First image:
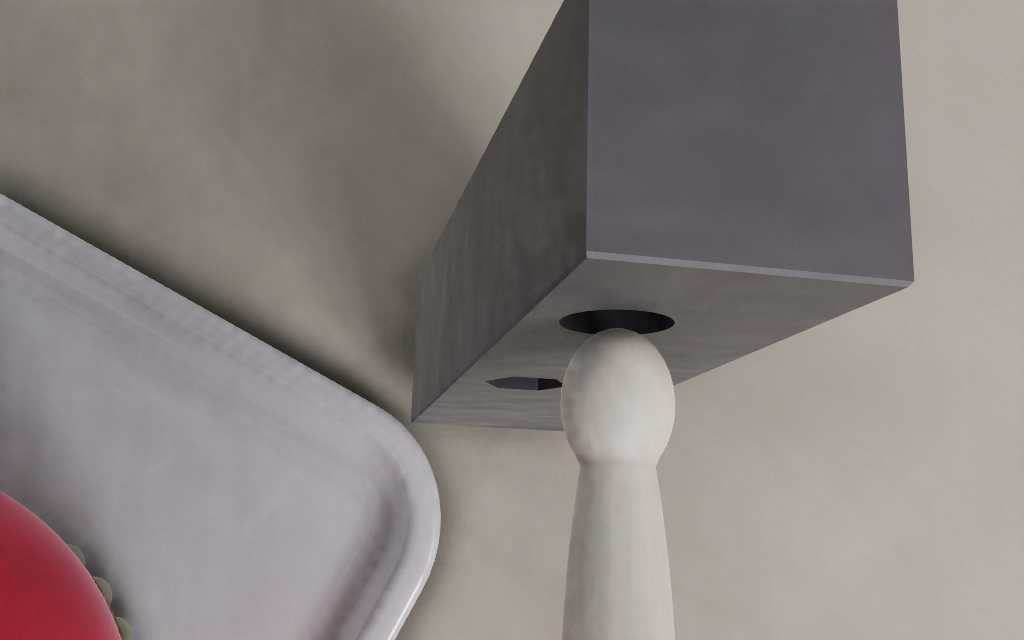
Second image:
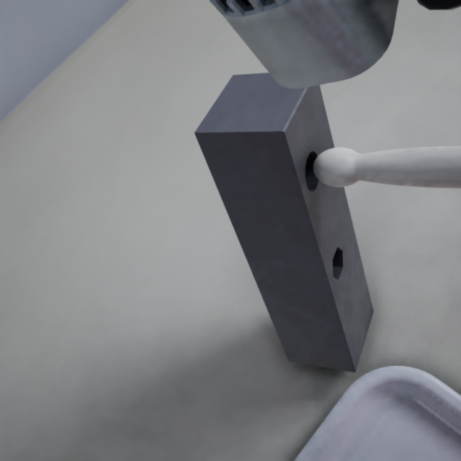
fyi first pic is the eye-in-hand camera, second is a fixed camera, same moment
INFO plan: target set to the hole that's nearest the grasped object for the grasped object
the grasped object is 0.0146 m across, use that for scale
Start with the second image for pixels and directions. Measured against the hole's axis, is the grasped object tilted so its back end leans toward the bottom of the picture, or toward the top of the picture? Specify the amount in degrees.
Up, 1 degree
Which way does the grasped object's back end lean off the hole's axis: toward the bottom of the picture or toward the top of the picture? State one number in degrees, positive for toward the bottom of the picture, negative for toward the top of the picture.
-1
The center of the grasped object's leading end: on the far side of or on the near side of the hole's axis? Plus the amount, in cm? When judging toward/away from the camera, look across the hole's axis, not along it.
Near side, 0.2 cm
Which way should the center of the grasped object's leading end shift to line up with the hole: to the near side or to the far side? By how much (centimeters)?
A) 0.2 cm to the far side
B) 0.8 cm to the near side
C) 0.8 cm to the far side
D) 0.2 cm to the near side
A
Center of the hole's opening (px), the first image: [616, 323]
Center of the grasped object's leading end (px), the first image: [617, 329]
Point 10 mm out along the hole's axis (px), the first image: [616, 397]
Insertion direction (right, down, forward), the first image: [0.03, -0.97, 0.23]
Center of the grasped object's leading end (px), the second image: [314, 167]
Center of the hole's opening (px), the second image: [312, 171]
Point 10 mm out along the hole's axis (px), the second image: [337, 172]
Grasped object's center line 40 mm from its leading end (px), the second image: [422, 167]
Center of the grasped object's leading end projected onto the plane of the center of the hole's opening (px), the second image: [310, 167]
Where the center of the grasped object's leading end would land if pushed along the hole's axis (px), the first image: [617, 318]
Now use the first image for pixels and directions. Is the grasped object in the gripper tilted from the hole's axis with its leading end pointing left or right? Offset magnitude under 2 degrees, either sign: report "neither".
neither
